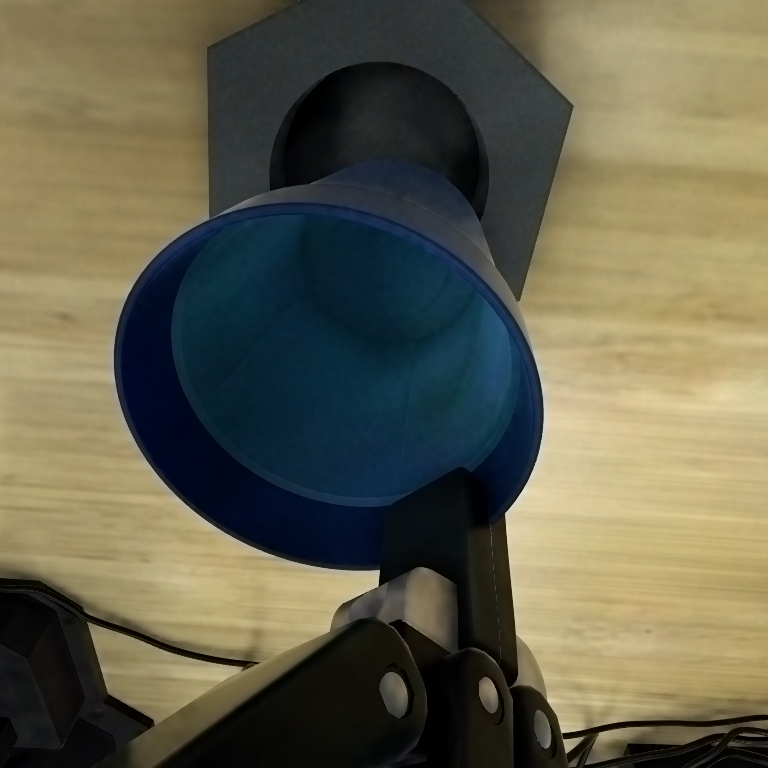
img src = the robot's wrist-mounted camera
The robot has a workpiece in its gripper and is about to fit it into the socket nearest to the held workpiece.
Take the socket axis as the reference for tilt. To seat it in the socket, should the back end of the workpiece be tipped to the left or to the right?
right

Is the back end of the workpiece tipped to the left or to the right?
left

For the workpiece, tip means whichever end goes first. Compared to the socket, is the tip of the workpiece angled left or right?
Right.

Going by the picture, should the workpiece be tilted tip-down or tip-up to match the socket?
tip-down

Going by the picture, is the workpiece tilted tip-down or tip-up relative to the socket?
tip-up

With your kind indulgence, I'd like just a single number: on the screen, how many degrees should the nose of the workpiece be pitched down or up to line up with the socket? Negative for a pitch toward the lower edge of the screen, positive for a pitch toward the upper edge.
-1.9°

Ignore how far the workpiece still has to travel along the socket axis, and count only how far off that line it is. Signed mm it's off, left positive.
-3.3 mm

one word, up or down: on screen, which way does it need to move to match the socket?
up
